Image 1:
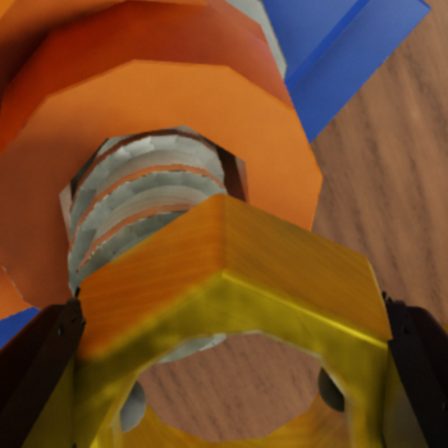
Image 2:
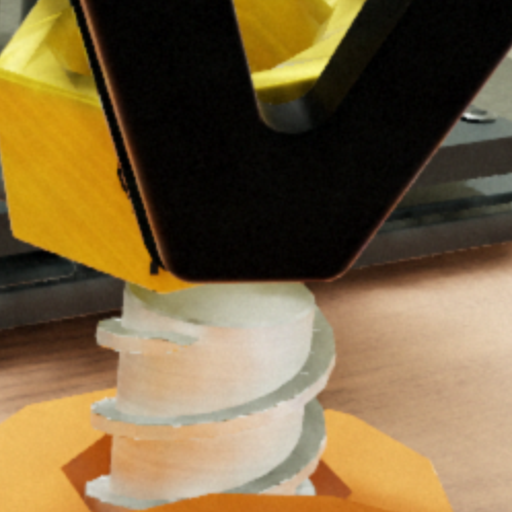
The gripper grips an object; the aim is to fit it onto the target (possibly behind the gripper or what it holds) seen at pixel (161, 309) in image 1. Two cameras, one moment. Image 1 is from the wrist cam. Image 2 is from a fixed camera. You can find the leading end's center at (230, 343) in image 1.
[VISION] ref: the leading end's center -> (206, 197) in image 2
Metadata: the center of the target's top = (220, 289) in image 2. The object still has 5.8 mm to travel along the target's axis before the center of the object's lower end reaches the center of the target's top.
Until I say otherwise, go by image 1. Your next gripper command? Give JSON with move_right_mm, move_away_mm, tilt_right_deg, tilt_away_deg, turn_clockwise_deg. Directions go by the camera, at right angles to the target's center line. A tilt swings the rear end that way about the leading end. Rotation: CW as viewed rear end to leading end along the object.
{"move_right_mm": -6.7, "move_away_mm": -0.8, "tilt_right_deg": 6, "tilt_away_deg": 12, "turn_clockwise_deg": 0}
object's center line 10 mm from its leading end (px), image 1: (232, 407)
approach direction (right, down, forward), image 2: [-0.09, 0.94, 0.32]
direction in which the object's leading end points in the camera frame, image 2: [0.07, 0.87, 0.49]
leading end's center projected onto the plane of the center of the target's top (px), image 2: (201, 261)
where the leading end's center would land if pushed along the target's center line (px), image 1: (222, 303)
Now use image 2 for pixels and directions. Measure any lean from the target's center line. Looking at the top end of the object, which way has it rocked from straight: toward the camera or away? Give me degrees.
Toward the camera, 10°
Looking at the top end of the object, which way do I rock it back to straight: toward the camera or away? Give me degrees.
Away from the camera, 10°
